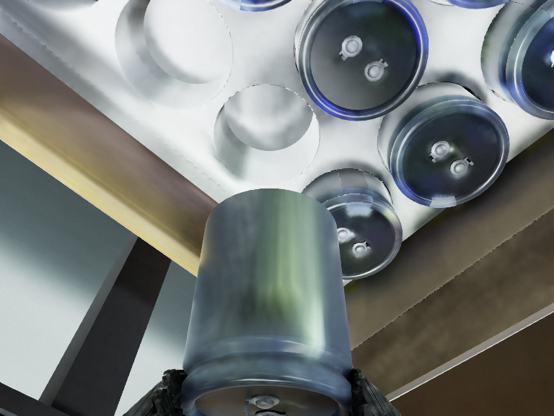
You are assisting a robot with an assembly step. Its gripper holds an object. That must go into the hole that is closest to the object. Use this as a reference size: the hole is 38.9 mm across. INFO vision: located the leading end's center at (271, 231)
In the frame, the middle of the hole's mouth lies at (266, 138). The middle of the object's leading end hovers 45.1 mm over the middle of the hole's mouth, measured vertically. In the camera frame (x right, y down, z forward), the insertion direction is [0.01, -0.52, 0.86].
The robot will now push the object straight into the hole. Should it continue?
No. Swing the object's rear end 16 degrees to the near side, pivoting on its leading end. Move the object 3.6 mm left and 11.0 mm to the near side. Then slide it straight in.
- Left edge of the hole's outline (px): (213, 134)
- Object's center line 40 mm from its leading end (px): (267, 367)
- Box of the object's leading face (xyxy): [205, 185, 336, 268]
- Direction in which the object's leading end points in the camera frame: [0.01, -0.74, 0.68]
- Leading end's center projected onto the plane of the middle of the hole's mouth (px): (274, 165)
